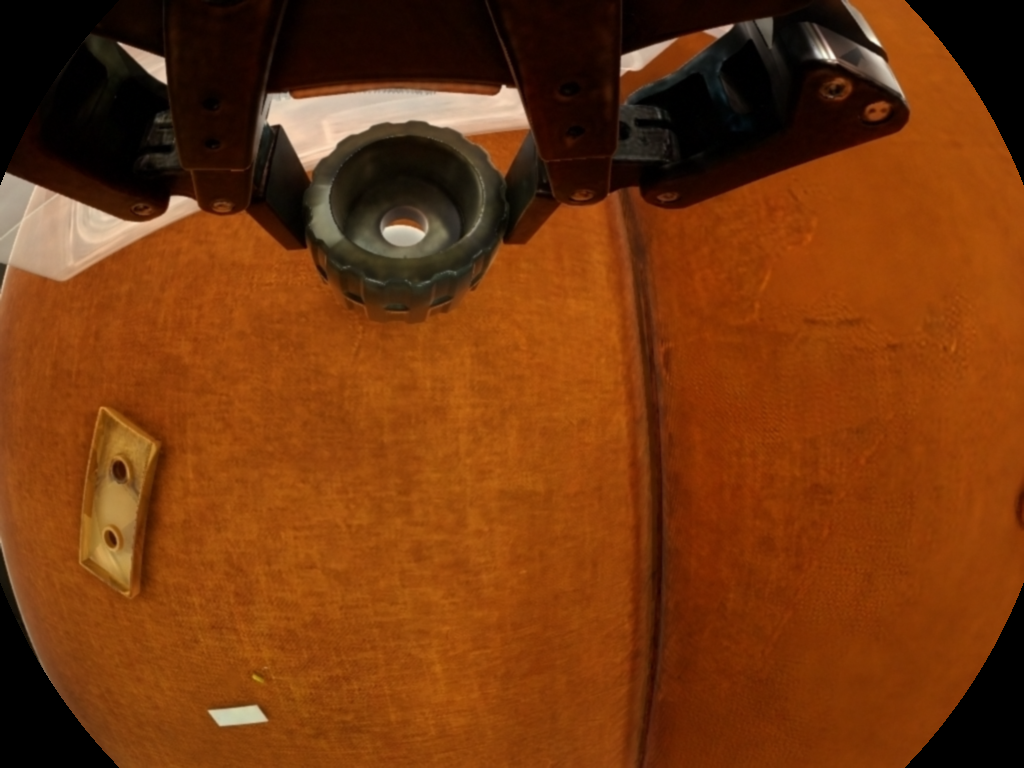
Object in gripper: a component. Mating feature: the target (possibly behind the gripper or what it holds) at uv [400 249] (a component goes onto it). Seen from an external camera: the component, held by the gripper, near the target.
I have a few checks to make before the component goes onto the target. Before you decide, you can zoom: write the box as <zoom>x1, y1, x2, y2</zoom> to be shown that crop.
<zoom>270, 90, 570, 390</zoom>
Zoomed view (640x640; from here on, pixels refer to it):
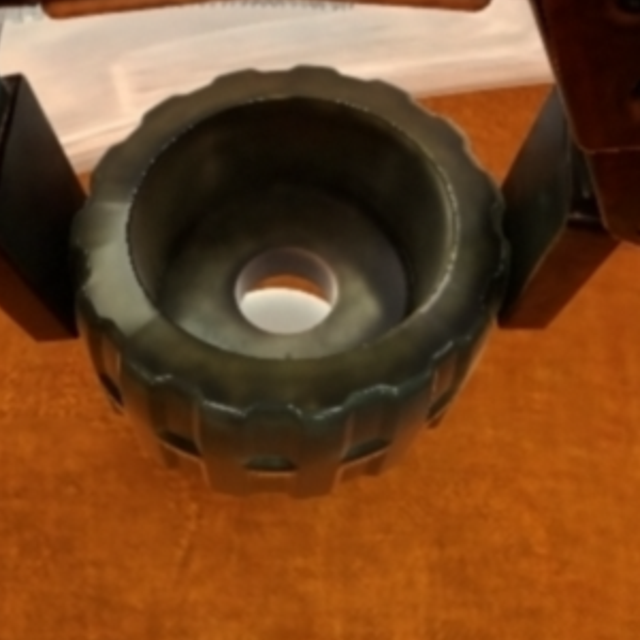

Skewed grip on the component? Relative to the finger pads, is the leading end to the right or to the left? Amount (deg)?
Left, 4.0 degrees

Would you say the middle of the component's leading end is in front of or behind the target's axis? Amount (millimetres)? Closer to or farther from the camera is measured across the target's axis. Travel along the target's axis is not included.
In front, 2.2 mm

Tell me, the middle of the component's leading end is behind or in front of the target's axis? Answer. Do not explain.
In front

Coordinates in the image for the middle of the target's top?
[278, 341]

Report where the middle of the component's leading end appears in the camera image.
[284, 318]

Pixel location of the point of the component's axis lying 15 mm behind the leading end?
[288, 271]

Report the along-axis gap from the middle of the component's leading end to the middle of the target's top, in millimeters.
12.6 mm

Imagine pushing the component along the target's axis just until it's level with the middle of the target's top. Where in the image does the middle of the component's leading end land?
[281, 352]
